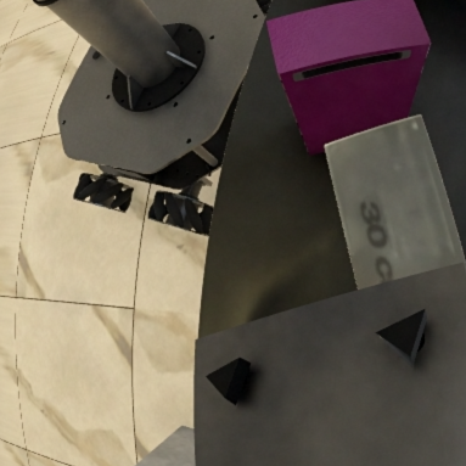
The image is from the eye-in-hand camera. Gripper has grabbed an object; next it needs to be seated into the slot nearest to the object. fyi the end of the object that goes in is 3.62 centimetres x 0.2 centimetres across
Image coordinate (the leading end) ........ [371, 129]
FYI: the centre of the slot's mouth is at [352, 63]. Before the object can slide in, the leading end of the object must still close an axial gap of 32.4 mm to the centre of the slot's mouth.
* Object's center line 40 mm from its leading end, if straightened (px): [401, 233]
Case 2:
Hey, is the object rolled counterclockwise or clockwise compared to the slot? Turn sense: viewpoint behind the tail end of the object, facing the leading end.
Counterclockwise
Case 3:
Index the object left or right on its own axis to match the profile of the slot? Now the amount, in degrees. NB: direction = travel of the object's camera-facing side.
Right, 14°
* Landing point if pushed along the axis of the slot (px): [350, 58]
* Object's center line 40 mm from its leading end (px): [399, 231]
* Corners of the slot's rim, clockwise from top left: [301, 72], [402, 51], [401, 58], [302, 79]
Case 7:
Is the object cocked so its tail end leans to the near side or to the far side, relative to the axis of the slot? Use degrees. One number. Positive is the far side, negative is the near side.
-7
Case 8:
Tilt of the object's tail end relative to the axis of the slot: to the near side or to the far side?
Near side
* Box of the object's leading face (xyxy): [323, 113, 421, 146]
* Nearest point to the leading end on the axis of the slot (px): [373, 132]
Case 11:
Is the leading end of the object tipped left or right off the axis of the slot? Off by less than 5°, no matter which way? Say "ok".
ok
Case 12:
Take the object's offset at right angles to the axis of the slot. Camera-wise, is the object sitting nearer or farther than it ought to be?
nearer
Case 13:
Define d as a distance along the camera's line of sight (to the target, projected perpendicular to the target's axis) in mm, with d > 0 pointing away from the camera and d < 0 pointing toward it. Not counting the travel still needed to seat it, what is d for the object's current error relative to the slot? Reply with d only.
-4
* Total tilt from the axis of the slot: 7°
